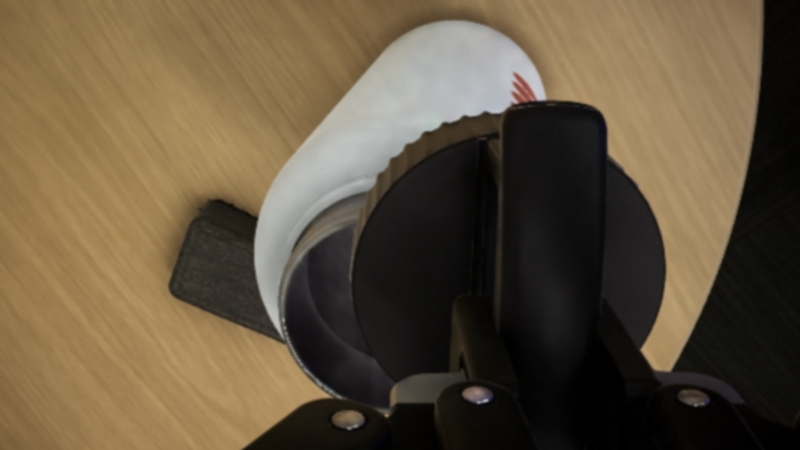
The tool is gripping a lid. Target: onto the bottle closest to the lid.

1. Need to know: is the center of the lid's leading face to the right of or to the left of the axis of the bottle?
Right
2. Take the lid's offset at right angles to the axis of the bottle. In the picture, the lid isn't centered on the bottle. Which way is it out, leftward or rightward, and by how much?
Rightward, 22.8 mm
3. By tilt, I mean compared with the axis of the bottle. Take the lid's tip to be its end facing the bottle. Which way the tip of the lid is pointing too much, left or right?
It points too much to the left.
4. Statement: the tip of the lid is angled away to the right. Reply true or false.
false
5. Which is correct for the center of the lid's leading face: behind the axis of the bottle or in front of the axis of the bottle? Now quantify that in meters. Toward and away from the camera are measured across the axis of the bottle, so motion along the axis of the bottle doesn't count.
In front, 0.0275 m
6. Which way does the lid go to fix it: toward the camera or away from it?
Away from the camera, 27.5 mm.
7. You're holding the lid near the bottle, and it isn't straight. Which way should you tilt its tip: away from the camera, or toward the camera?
toward
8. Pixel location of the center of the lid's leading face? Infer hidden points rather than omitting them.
(495, 251)
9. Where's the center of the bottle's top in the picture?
(385, 320)
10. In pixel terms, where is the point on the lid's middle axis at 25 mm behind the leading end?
(511, 294)
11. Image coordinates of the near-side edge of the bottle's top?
(406, 217)
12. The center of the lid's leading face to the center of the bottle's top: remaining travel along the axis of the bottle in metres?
0.0055 m
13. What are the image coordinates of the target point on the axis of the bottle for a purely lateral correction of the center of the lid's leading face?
(382, 330)
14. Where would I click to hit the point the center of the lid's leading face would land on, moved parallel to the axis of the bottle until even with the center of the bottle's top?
(496, 243)
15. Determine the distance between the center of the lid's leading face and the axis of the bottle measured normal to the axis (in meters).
0.0357 m
